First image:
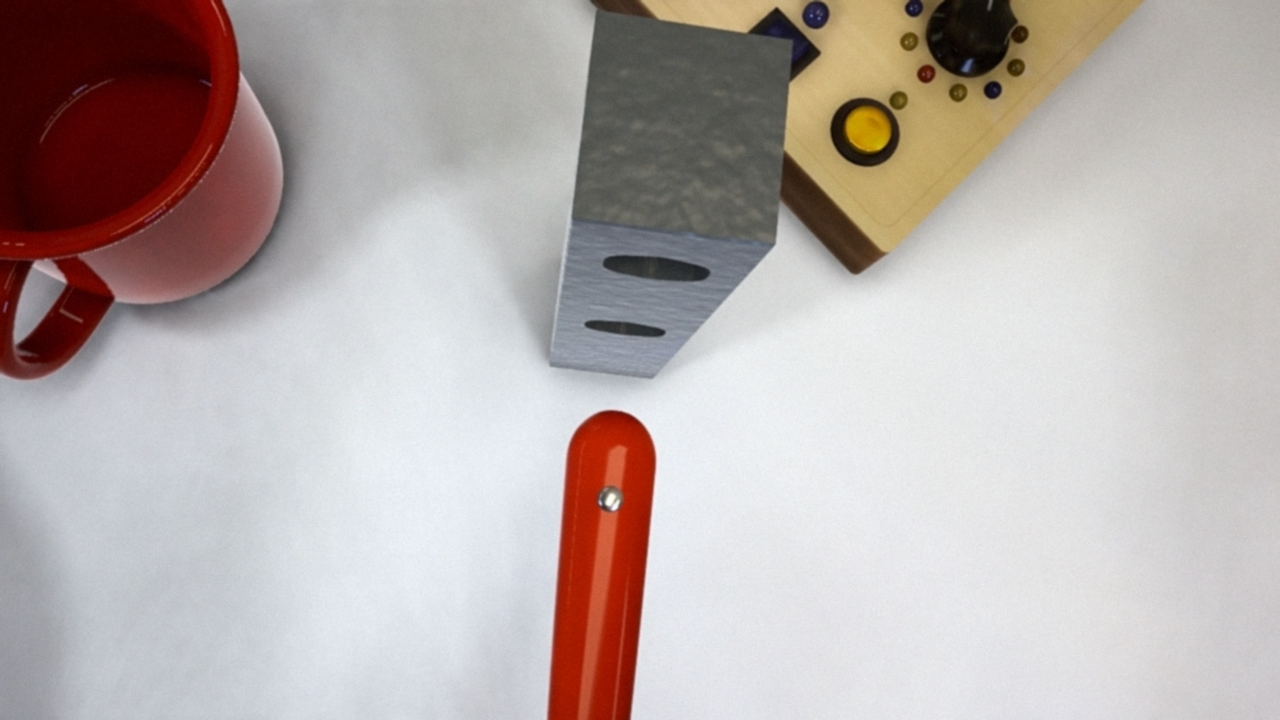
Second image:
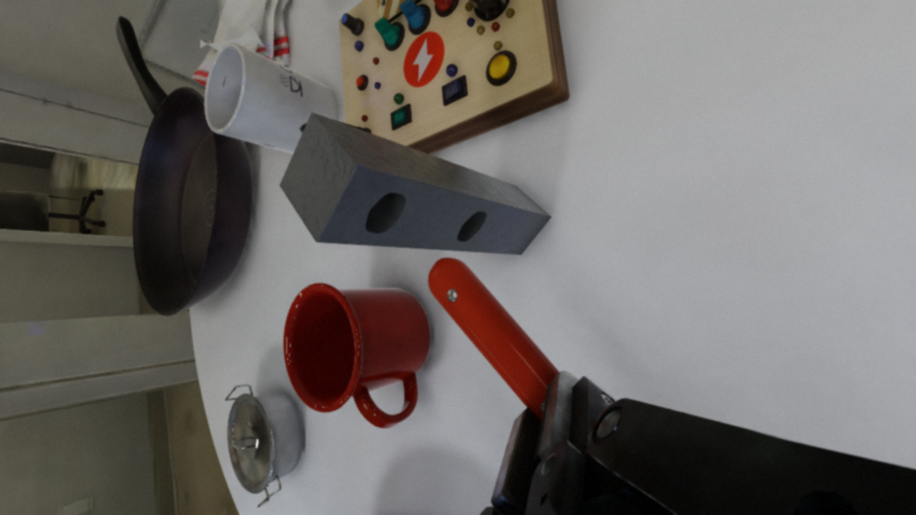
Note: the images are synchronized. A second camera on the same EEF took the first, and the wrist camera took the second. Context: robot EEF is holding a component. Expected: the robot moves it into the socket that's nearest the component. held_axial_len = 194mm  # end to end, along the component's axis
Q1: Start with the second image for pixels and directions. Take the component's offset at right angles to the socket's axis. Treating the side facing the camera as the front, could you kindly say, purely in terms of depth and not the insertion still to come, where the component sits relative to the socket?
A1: Behind it
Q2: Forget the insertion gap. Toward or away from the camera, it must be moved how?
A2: Toward the camera
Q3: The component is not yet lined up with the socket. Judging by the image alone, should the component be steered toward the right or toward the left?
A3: Toward the left
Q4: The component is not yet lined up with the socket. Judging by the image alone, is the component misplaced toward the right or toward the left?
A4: Toward the right
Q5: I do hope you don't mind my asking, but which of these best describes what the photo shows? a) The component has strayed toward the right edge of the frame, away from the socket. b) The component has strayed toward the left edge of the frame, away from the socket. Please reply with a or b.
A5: a
